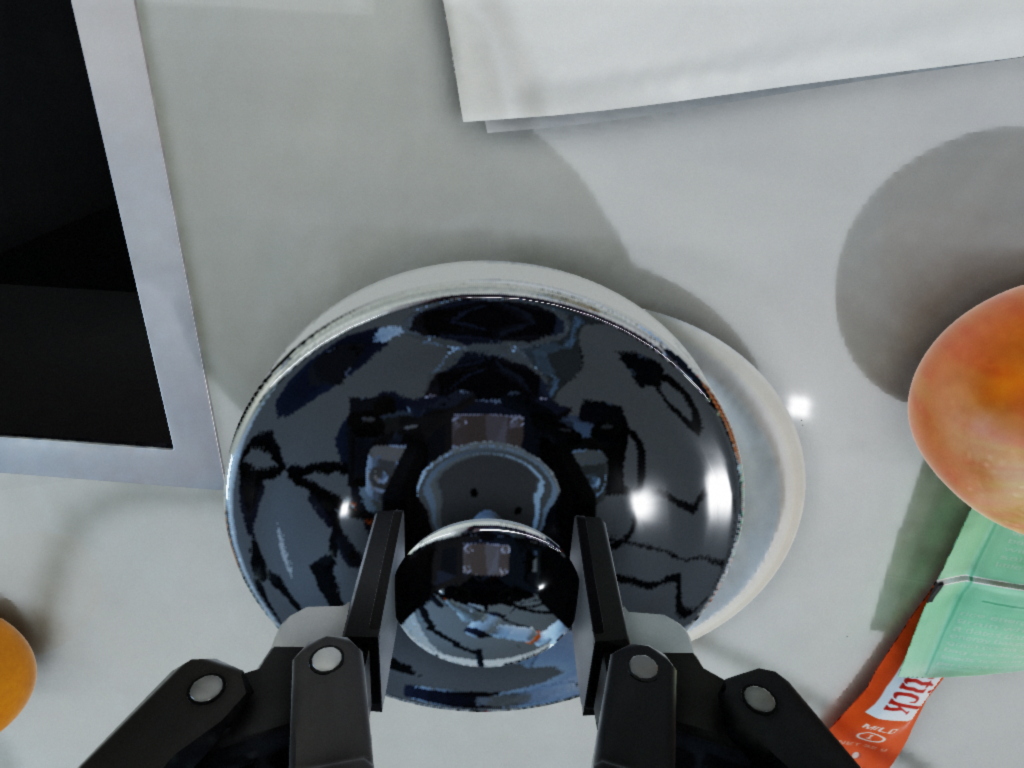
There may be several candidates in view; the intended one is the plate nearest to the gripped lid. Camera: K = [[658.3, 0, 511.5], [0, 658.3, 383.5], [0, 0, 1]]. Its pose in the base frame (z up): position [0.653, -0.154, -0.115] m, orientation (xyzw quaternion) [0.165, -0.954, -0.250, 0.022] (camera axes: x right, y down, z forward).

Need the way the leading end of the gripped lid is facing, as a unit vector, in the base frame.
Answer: [0.04, 0.09, -1.00]
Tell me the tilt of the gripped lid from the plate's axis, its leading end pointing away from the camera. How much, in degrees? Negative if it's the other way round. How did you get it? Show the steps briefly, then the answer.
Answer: Leading end at [487, 494]
30 mm back along its center line: [486, 569]
If it were straight, that would be at [478, 576]
The difference has a component of 6.7 px nearer to the camera
At about 3.18 px/mm, that's 6.7 / 3.18 = 2.1 mm
Its back end leans asin(2.1 / 30) = 4° that way, so its leading end points further from the camera
Answer: 4
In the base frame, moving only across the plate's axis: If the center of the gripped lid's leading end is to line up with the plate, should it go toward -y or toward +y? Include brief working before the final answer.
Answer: Move to the right ≈ 22.8 mm, along [-0.95, -0.32, 0.00]
Move further from the camera ≈ 30.1 mm, along [-0.32, 0.95, 0.00]
y: 22.8 × -0.32 + 30.1 × 0.95 = 21.3 mm
Answer: +y
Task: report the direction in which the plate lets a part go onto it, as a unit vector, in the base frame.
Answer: [0.00, 0.00, -1.00]
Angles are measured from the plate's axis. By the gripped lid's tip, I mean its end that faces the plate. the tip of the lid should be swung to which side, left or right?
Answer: right
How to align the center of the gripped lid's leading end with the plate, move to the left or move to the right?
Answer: Right
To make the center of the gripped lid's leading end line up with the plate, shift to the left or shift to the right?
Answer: Right
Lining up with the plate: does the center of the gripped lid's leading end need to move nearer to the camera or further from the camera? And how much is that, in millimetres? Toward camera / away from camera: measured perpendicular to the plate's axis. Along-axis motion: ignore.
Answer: Further, 30.1 mm
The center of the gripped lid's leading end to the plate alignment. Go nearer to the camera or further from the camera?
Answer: Further
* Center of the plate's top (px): [563, 519]
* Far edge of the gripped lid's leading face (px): [489, 667]
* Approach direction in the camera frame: [0.04, -0.48, 0.87]
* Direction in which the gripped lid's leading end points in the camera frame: [-0.03, -0.42, 0.91]
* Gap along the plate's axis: 26.2 mm
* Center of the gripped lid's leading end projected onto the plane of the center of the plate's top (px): [493, 440]
